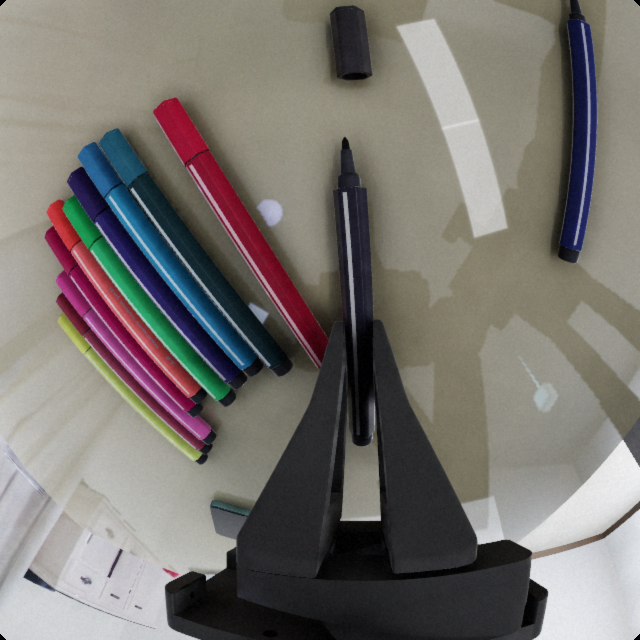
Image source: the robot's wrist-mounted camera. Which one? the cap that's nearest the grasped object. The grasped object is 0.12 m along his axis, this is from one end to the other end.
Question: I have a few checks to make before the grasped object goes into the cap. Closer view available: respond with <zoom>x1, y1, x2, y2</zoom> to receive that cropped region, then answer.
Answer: <zoom>250, 10, 480, 240</zoom>
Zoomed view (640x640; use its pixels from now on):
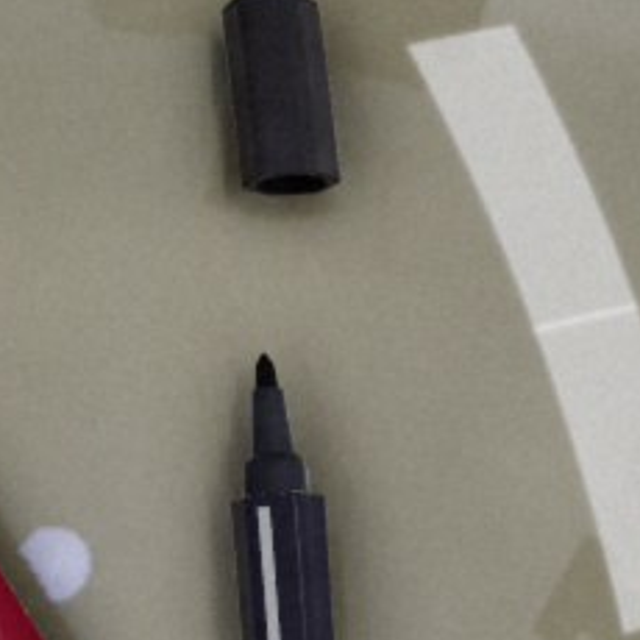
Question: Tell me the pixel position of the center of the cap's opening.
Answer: (291, 184)
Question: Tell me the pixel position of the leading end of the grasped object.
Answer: (263, 353)
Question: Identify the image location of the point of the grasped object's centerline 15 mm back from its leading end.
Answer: (274, 475)
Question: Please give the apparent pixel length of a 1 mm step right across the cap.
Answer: 8.7
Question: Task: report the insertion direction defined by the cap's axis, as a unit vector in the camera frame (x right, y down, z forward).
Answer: [-0.09, -0.88, -0.46]
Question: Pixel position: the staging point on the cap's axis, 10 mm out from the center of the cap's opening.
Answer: (298, 261)
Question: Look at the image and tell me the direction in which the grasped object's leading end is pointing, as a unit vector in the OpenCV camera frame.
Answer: [-0.09, -0.93, -0.34]
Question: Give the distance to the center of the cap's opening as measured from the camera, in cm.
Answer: 11.0 cm
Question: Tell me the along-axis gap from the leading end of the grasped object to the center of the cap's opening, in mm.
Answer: 21
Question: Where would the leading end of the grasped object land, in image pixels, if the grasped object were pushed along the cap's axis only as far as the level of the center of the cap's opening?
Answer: (247, 186)
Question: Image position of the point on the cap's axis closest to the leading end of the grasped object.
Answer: (306, 351)
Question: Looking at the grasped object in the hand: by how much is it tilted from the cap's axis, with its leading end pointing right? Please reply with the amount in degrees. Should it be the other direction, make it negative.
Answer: -1
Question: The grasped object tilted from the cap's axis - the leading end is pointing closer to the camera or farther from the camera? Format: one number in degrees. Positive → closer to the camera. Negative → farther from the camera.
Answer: -8
